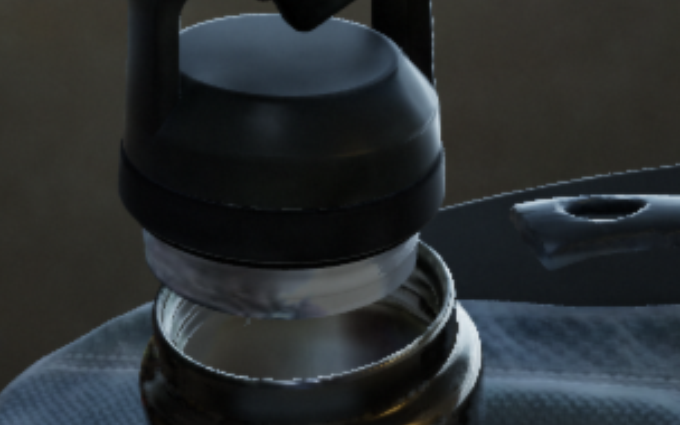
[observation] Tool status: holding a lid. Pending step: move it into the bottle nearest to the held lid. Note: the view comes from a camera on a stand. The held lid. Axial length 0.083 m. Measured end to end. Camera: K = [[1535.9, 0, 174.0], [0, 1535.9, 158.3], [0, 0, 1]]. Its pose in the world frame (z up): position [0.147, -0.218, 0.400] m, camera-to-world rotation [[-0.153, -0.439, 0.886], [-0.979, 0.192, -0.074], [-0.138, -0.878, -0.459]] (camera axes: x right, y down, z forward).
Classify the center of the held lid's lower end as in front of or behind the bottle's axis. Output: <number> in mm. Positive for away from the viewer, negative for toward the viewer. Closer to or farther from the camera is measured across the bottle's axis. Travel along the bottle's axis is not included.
12
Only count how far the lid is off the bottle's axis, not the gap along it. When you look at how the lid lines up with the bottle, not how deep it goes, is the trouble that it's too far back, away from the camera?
Yes
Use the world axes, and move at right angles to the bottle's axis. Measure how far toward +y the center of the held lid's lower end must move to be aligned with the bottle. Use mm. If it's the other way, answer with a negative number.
-2
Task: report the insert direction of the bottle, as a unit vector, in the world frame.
[0.00, 0.00, -1.00]
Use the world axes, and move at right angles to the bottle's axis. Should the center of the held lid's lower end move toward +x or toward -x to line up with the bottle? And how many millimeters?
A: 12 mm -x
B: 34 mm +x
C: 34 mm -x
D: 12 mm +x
A
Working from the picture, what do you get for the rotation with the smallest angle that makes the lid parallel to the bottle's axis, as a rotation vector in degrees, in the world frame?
[-7, -1, 0]
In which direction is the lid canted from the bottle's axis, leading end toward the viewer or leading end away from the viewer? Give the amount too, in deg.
toward, 2 degrees
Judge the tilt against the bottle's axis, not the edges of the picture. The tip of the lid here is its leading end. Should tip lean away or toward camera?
away
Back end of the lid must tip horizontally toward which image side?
Left
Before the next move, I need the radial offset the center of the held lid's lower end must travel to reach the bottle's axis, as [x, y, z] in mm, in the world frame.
[-12.2, -2.0, 0.0]
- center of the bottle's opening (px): (301, 292)
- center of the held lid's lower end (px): (280, 249)
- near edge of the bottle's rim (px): (312, 378)
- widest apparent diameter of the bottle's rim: 287 px
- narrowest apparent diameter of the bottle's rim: 158 px
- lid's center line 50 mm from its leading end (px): (281, 62)
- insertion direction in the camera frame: [0.14, 0.88, 0.46]
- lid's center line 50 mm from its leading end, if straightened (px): (257, 67)
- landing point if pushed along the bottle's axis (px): (282, 269)
